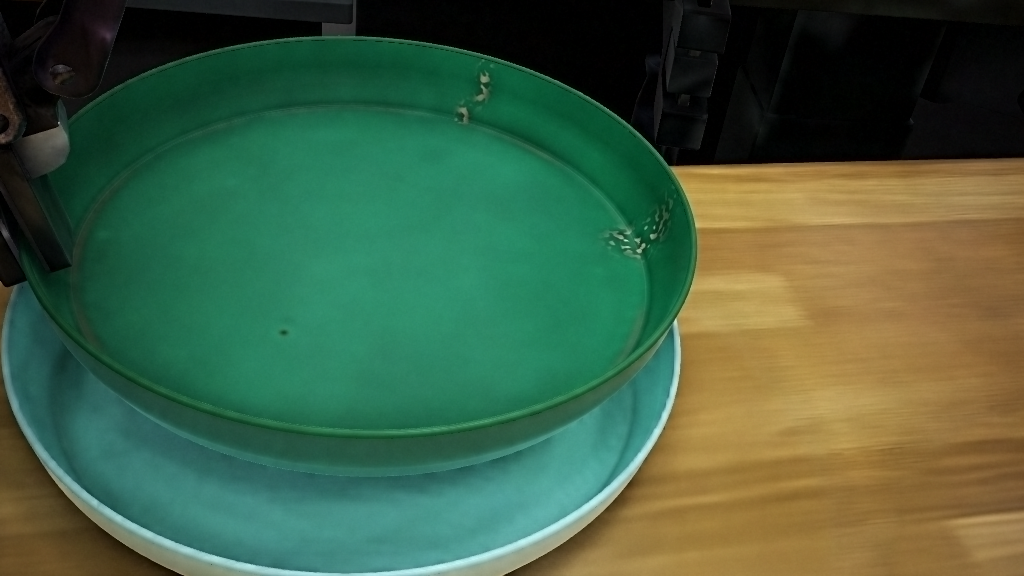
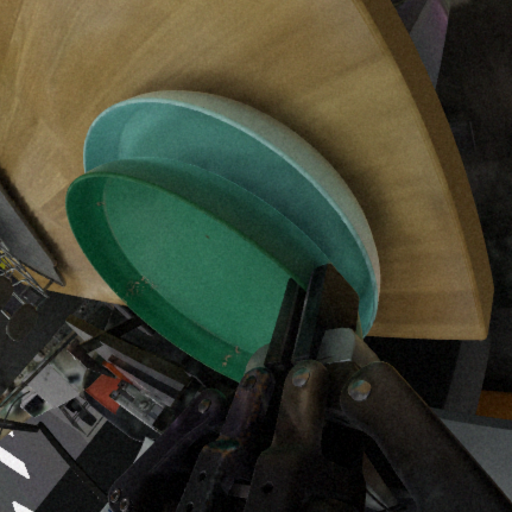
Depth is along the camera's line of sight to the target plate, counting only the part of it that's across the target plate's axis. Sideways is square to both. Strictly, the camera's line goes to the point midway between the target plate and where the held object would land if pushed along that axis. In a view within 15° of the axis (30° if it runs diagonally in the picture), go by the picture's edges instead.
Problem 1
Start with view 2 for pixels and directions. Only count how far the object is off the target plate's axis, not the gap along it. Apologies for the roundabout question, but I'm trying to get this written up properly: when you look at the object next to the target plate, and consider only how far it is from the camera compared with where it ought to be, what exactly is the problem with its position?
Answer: It's too far from the camera
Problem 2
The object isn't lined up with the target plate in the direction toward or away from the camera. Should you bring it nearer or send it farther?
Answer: Nearer
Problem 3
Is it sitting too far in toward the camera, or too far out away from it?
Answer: Too far out away from it
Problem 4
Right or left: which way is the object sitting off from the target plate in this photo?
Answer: right
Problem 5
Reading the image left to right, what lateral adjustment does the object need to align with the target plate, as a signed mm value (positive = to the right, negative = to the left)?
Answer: -12 mm
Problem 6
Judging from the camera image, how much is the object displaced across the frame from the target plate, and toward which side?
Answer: 12 mm toward the right
